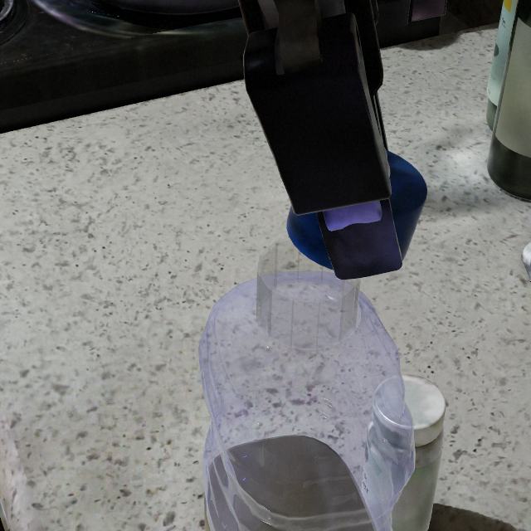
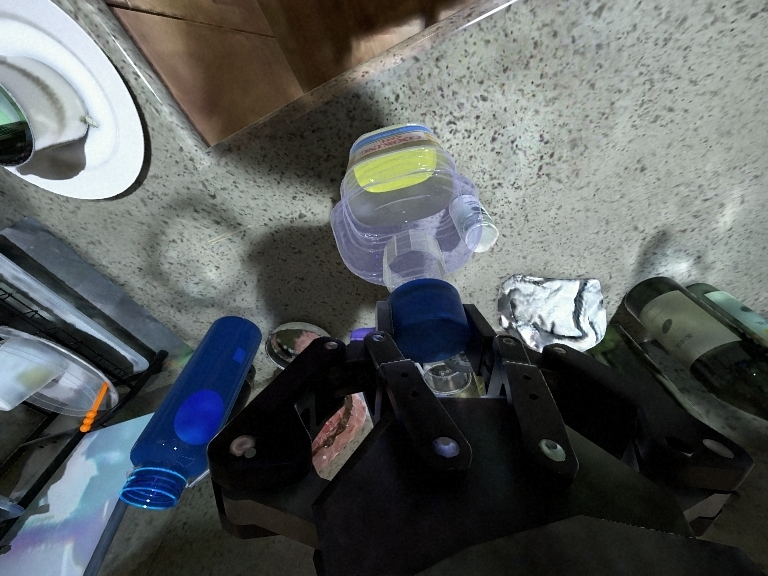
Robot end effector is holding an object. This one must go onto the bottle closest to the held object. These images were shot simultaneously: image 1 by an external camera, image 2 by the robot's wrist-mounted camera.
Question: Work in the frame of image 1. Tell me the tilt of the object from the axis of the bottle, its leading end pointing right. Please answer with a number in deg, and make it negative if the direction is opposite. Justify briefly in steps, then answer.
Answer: Leading end at (345, 239)
10 mm back along its center line: (353, 215)
If it were straight, that would be at (347, 215)
The difference has a component of 5.5 px right
At about 3.0 px/mm, that's 5.5 / 3.0 = 1.8 mm
Its tail end leans asin(1.8 / 10) = 10° that way, so its leading end points left
Final answer: -10

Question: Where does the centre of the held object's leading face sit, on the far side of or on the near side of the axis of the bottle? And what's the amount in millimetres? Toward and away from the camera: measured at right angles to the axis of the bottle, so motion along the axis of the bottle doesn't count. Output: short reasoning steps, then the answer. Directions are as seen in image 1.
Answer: Image 1: leading end at (345, 239), bottle at (309, 267)
Image 2: leading end at (422, 302), bottle at (414, 276)
Let g be the gap along the axis, d the offset away from image 1's camera, and s the offset to the right in image 1
s ≈ 11.5 mm
In image 1 it looks 10.4 mm out along the axis: 0.76 g + 0.65 d - 0.01 s = 10.4
In image 2 it looks 2.2 mm across the axis (right is positive): 0.96 d - 0.29 s = 2.2
Solving: g = 8.9 mm, d = 5.8 mm
Final answer: 5.8 mm to the far side

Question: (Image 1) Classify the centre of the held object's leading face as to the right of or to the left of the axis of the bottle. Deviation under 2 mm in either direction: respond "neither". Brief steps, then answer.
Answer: Leading end at (345, 239), bottle at (309, 267)
Gap along the axis ≈ 9.0 mm
Pushed straight on, it lands at (343, 259)
Its miss has a component of 33.6 px right
Scale that way ≈ 2.92 px/mm
Offset = 33.6 / 2.92 = 11.5 mm
Final answer: right

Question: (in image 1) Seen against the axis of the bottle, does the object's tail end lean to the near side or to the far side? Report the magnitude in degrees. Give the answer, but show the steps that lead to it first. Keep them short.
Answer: If it were straight, the object would be seen about 51° from end-on
It's seen about 56° from end-on
Its tail end leans 56 - 51 = 5° to the far side, so its leading end points to the near side
Final answer: 5° to the far side
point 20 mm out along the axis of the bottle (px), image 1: (312, 221)
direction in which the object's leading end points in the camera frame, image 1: [-0.21, 0.78, 0.59]
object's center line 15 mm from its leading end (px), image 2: (426, 324)
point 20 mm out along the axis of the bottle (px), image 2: (417, 298)
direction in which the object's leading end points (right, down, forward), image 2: [-0.05, -0.74, 0.67]
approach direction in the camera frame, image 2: [0.00, -0.60, 0.80]
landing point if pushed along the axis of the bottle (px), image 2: (420, 293)

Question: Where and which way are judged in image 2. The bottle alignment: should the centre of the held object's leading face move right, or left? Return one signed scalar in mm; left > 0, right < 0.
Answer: 2.0

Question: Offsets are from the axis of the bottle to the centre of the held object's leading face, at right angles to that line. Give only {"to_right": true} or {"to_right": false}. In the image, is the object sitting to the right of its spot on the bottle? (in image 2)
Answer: {"to_right": true}

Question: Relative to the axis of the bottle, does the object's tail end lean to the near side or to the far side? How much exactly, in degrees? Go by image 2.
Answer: 11° to the far side

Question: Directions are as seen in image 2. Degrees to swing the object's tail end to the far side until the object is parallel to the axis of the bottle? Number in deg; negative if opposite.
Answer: -11

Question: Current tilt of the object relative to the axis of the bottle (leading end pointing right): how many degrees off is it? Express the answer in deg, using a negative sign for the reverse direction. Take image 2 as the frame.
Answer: -1
